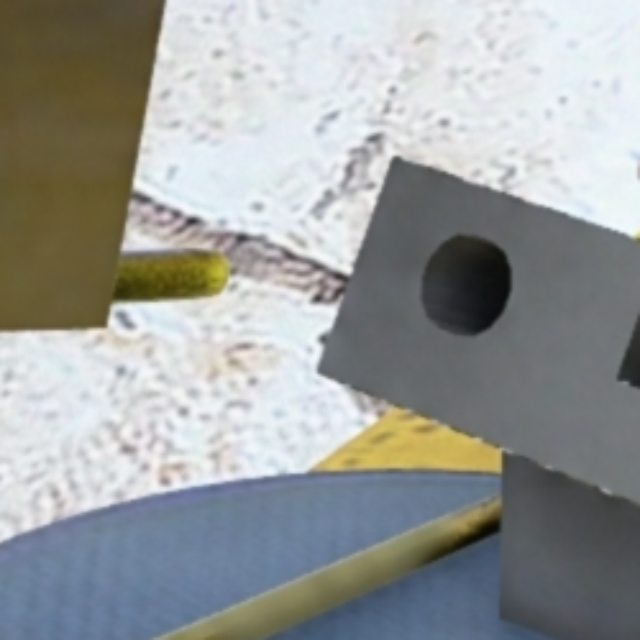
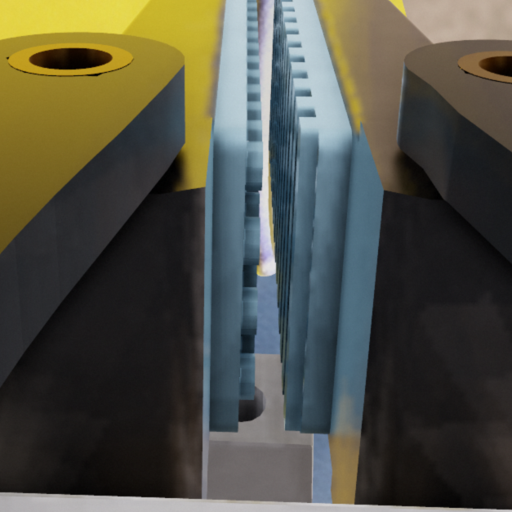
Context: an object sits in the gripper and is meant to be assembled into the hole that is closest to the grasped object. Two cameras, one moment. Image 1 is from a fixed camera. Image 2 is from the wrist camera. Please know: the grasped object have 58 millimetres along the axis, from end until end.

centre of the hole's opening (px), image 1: (465, 285)
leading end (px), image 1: (216, 271)
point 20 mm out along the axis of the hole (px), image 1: (285, 228)
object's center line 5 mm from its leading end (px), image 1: (159, 272)
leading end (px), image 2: (266, 272)
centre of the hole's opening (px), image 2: (237, 402)
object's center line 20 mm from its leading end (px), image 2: (264, 128)
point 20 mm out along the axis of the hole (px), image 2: (231, 295)
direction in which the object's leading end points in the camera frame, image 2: [0.04, 0.90, 0.42]
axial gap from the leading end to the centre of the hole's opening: 20 mm
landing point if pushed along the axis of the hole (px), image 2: (268, 381)
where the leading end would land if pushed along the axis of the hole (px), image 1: (403, 324)

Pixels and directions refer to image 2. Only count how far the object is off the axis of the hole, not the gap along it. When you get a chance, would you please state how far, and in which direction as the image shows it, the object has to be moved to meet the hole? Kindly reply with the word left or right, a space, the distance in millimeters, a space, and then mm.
left 5 mm

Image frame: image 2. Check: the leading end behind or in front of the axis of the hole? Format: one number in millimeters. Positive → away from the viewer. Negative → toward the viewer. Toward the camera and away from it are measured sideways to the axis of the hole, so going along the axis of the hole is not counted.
4

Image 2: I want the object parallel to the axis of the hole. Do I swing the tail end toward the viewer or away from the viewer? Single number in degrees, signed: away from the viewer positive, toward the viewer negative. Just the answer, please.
-12

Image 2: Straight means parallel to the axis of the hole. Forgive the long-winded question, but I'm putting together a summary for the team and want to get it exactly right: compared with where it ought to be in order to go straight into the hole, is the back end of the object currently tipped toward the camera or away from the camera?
Away

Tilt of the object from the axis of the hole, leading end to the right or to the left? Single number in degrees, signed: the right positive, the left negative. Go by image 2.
-1

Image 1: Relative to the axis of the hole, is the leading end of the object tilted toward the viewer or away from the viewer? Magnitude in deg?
0°
